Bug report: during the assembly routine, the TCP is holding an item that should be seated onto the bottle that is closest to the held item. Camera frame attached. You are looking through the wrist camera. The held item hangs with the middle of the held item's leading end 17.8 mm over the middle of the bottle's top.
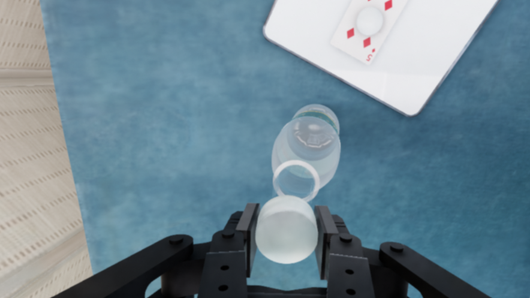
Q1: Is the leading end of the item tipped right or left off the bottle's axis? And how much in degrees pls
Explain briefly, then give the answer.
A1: Leading end at [286, 219]
10 mm back along its center line: [286, 230]
If it were straight, that would be at [283, 229]
The difference has a component of 3.4 px right
At about 1.96 px/mm, that's 3.4 / 1.96 = 1.7 mm
Its back end leans asin(1.7 / 10) = 10° that way, so its leading end points left
So: 10° left

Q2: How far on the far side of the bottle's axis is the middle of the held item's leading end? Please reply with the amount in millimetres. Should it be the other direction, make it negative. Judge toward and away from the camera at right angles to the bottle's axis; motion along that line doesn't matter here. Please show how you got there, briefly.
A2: Leading end at [286, 219], bottle at [292, 193]
Gap along the axis ≈ 17.8 mm
Pushed straight on, it lands at [291, 205]
Its miss has a component of 11.4 px away from the camera
Scale that way ≈ 1.5 px/mm
Offset = 11.4 / 1.5 = 7.6 mm
So: 7.6

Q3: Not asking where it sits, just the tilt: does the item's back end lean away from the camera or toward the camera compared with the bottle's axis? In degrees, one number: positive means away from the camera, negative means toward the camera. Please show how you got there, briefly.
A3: Leading end at [286, 219]
10 mm back along its center line: [286, 230]
If it were straight, that would be at [283, 229]
The difference has a component of 0.1 px away from the camera
At about 1.7 px/mm, that's 0.1 / 1.7 = 0.1 mm
Its back end leans asin(0.1 / 10) = 1° that way, so its leading end points toward the camera
So: 1
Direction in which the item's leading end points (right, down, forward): [-0.01, -0.33, 0.94]
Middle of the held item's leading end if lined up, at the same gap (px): [287, 206]
